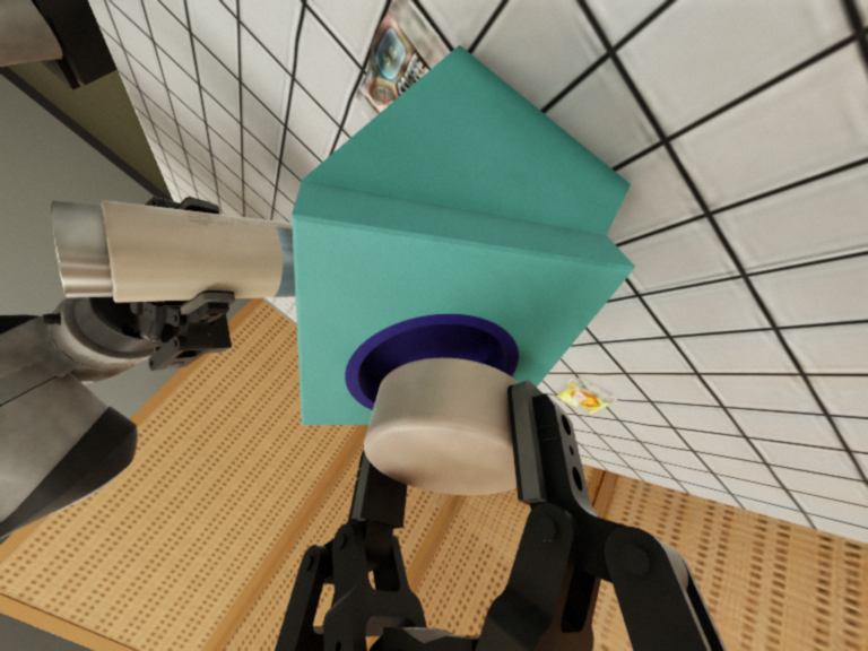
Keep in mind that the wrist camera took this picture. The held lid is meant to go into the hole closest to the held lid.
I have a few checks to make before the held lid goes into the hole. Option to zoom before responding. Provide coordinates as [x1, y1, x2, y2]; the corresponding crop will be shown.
[320, 230, 590, 500]
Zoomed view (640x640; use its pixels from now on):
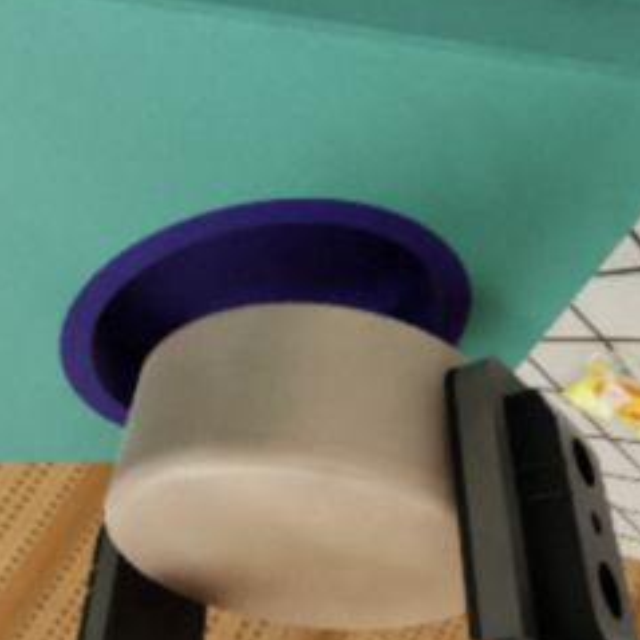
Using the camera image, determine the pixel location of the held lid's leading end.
(314, 414)
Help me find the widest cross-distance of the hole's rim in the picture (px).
357
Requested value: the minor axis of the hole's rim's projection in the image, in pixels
205
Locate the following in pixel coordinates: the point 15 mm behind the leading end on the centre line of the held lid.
(307, 493)
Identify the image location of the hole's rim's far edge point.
(288, 429)
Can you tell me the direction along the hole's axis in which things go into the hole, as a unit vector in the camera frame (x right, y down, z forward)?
[-0.14, -0.72, 0.68]
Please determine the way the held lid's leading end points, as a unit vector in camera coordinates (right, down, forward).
[0.12, -0.71, 0.69]
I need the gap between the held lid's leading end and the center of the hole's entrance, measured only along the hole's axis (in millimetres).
15.2
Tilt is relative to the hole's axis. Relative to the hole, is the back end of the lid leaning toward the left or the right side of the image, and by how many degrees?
Toward the left side, 15 degrees
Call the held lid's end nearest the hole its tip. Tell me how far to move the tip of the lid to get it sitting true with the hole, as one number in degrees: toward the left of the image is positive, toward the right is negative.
15°
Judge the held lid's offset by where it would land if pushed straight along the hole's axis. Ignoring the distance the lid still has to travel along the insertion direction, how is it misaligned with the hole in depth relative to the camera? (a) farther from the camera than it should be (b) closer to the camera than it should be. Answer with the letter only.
a
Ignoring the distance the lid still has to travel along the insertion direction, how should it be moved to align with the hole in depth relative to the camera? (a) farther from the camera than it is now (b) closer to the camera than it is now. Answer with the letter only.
b
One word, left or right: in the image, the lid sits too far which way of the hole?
right
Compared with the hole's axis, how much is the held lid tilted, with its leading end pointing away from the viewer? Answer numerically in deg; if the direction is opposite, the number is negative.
+3
